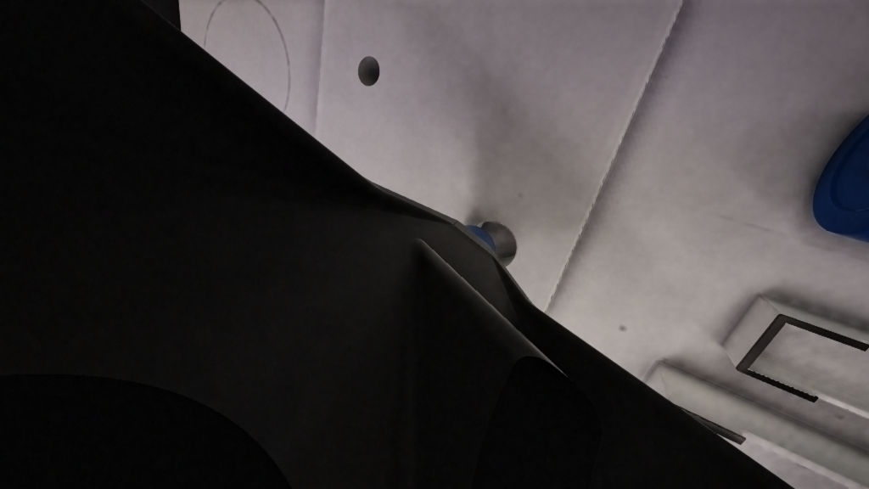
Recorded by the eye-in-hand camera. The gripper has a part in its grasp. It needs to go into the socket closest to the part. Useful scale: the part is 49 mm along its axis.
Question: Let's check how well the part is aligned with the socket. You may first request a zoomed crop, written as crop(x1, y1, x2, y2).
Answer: crop(410, 180, 550, 320)
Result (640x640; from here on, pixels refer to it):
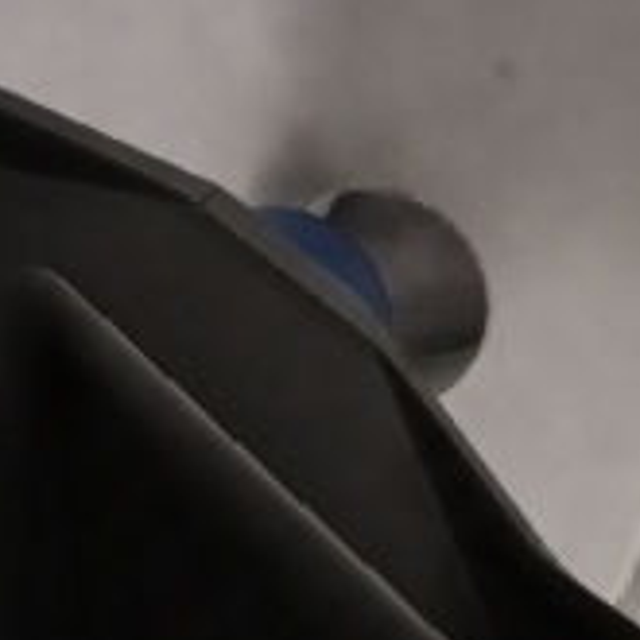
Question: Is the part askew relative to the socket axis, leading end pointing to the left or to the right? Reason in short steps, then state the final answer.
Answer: Leading end at (276, 321)
10 mm back along its center line: (237, 354)
If it were straight, that would be at (220, 366)
The difference has a component of 16.0 px to the right
At about 15.07 px/mm, that's 16.0 / 15.07 = 1.1 mm
Its back end leans asin(1.1 / 10) = 6° that way, so its leading end points to the left
=> left
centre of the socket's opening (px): (370, 301)
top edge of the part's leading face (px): (282, 205)
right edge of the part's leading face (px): (393, 336)
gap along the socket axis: 9.5 mm
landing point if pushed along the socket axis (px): (320, 286)
